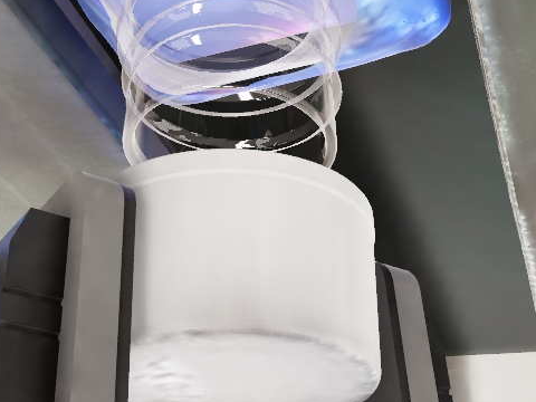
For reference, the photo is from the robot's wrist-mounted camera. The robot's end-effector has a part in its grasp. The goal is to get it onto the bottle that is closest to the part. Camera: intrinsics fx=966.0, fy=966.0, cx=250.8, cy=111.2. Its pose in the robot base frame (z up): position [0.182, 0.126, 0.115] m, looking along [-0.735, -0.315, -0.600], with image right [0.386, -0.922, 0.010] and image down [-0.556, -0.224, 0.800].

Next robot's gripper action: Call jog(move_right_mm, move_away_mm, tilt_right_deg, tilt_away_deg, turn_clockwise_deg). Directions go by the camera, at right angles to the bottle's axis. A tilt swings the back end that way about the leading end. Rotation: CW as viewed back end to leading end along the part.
jog(0.2, 5.9, 0, -2, 0)
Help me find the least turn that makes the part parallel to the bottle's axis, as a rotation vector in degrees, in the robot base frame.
[-1, 2, 0]
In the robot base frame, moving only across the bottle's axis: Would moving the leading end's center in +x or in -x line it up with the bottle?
-x
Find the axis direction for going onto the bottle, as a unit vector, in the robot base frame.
[0.00, 0.00, -1.00]
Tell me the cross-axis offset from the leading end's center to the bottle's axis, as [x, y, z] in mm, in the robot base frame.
[-5.5, -2.3, 0.0]
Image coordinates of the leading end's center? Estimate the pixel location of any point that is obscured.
(227, 225)
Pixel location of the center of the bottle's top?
(229, 153)
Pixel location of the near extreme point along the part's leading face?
(228, 146)
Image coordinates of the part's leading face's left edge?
(82, 225)
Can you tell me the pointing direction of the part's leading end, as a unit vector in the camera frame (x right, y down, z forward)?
[-0.01, -0.82, 0.57]
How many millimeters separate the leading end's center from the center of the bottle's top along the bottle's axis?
16.4 mm
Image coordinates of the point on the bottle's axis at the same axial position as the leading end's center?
(229, 245)
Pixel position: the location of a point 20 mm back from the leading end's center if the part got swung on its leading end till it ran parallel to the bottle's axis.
(227, 360)
